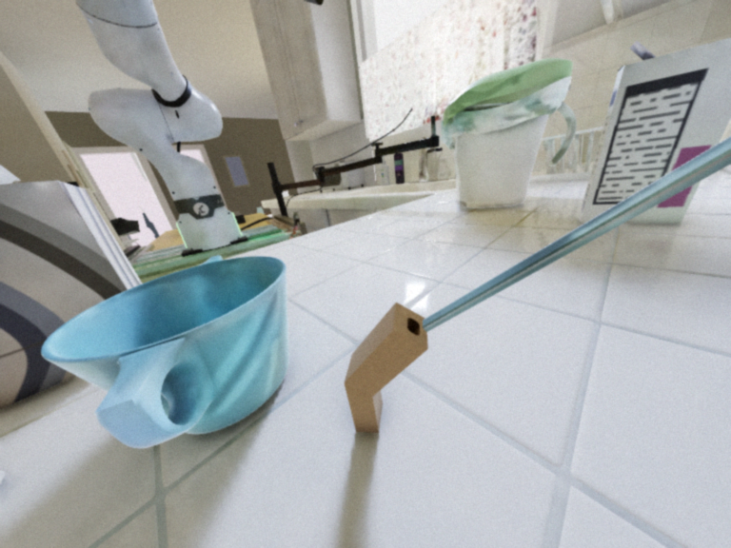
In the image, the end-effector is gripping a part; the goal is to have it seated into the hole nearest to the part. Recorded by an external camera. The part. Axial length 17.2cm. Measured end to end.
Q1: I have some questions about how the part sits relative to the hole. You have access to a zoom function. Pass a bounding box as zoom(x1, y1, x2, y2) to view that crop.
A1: zoom(390, 250, 510, 370)
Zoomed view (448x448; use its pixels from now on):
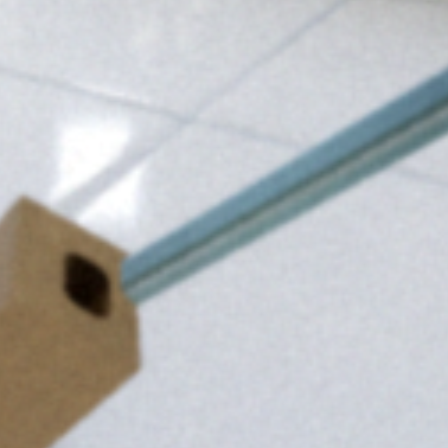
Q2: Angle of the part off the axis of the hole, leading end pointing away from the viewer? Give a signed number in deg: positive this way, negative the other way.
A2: -4
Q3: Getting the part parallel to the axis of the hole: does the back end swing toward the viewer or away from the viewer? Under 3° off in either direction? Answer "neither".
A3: toward
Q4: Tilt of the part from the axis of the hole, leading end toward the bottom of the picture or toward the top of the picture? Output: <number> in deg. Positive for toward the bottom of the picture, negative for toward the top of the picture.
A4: -12
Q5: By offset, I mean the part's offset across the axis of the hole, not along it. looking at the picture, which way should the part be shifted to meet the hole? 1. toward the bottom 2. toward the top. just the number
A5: 2
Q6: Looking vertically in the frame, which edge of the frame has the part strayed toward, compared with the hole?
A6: The bottom edge
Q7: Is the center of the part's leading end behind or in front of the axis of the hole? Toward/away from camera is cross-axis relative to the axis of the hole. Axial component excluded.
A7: in front
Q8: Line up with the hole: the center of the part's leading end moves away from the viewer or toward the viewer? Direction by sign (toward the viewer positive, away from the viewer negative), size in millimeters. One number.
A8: -1.3
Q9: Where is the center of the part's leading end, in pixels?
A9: [131, 282]
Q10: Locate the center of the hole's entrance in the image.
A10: [87, 284]
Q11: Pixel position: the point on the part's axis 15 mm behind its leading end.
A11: [277, 198]
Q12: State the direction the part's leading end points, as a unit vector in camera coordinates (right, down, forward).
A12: [-0.63, 0.57, 0.53]
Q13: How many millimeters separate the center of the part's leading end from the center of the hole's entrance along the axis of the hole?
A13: 4.5 mm
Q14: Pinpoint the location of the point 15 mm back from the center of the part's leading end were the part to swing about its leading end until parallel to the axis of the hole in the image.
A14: [246, 171]
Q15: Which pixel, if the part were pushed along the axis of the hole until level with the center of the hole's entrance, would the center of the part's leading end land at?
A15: [101, 310]
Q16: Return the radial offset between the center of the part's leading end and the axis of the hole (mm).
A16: 2.8
